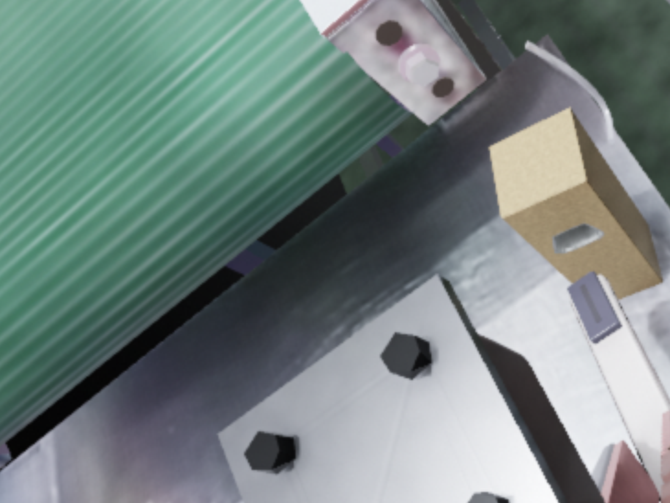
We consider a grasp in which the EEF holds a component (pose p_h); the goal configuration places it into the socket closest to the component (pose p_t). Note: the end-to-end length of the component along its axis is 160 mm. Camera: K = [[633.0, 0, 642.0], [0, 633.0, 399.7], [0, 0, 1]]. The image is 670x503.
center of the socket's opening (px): (575, 238)

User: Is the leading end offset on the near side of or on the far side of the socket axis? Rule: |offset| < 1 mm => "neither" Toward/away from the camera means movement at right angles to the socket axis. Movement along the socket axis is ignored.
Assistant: near side

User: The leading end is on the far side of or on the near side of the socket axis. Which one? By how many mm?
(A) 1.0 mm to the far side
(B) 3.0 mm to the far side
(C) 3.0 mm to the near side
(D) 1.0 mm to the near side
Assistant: C

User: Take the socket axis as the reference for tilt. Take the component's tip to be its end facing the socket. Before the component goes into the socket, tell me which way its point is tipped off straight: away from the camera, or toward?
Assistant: Away

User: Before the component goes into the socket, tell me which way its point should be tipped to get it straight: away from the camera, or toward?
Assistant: Toward
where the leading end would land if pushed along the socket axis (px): (573, 233)
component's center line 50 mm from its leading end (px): (632, 386)

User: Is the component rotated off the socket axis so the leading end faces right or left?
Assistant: left
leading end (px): (584, 285)
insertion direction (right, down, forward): [-0.21, -0.92, 0.34]
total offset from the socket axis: 3.0 mm
